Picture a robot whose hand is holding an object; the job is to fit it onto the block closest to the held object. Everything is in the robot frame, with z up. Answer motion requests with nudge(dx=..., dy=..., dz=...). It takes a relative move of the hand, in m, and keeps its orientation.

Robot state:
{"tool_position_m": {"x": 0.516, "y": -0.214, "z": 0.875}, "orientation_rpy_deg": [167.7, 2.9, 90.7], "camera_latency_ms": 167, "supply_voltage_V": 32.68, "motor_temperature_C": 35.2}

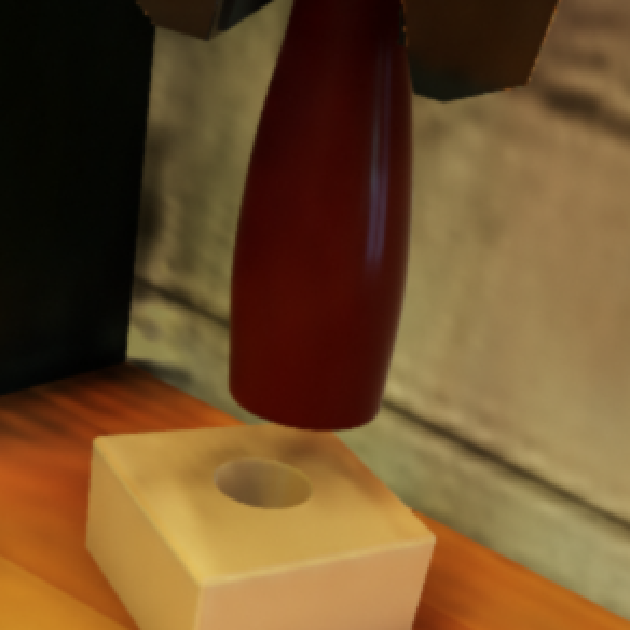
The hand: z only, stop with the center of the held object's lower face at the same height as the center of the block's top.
nudge(dx=0.000, dy=0.000, dz=-0.011)

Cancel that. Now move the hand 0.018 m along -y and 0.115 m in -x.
nudge(dx=-0.115, dy=-0.018, dz=0.000)
